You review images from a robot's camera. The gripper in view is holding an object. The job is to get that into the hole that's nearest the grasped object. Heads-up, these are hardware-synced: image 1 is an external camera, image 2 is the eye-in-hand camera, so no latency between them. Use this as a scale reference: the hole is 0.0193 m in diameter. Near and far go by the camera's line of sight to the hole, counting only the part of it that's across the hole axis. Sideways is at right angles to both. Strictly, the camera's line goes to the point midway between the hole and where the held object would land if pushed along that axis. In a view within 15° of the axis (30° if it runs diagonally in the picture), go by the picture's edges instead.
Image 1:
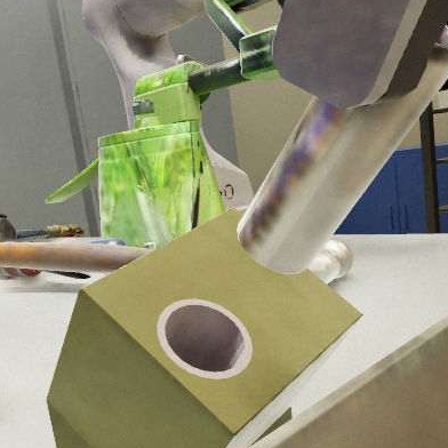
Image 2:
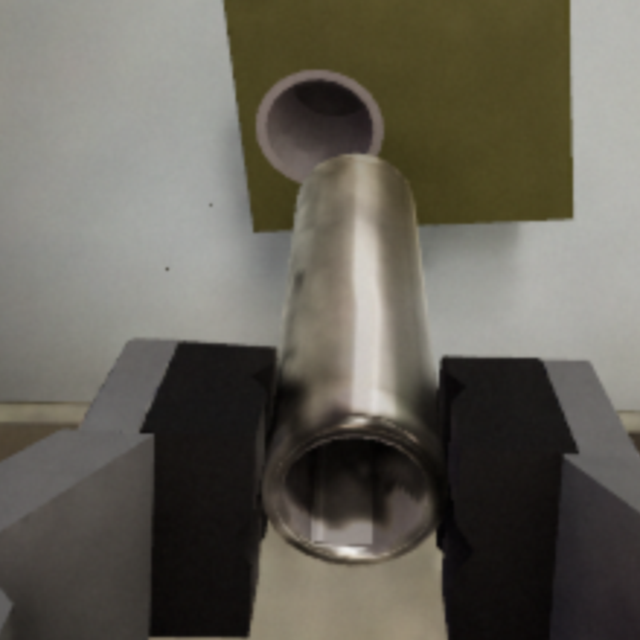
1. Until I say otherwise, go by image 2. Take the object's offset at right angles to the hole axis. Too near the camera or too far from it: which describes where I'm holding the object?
Too near the camera.
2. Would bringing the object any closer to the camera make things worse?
Yes
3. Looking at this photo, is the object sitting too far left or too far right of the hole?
It's sitting too far right.
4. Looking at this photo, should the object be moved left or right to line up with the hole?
It should be moved left.
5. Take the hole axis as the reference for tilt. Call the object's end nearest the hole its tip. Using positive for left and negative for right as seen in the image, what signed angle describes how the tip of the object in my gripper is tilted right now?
4°
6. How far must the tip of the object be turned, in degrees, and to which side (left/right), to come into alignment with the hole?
4 degrees, right
